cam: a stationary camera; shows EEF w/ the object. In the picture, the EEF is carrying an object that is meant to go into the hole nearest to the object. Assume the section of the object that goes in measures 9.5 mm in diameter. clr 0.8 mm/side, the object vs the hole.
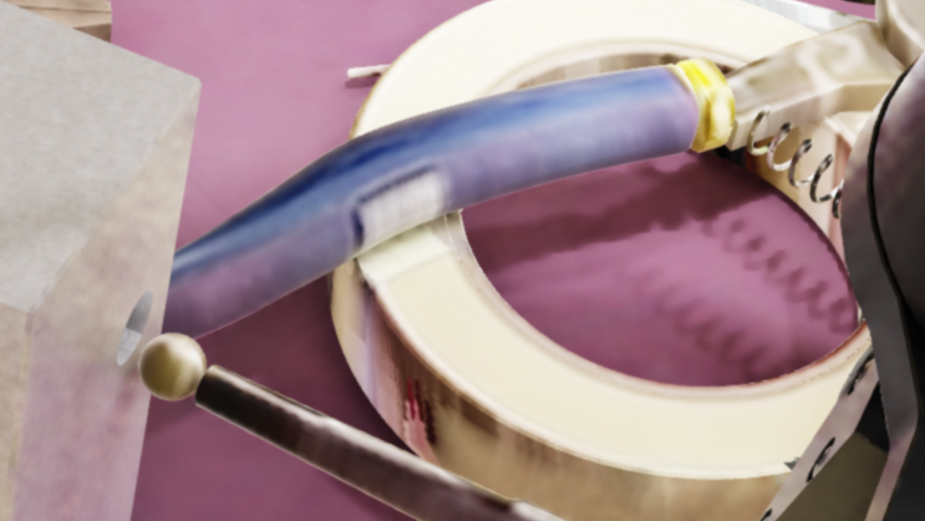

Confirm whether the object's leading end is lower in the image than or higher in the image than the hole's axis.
Lower
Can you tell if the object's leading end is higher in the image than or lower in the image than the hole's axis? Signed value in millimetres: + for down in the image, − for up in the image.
3
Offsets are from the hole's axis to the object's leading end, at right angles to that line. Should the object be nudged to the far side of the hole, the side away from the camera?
No
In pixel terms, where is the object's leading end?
[142, 352]
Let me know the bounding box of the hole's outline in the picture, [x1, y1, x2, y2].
[117, 289, 152, 365]
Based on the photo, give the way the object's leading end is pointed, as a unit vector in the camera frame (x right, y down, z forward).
[-0.90, -0.42, 0.13]
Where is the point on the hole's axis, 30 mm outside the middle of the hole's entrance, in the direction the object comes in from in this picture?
[334, 408]
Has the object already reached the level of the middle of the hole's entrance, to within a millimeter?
Yes
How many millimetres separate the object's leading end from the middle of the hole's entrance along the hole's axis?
0 mm
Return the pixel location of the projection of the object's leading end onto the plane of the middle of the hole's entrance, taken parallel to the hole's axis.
[142, 352]
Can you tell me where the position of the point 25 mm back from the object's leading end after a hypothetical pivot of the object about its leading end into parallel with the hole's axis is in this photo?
[305, 418]
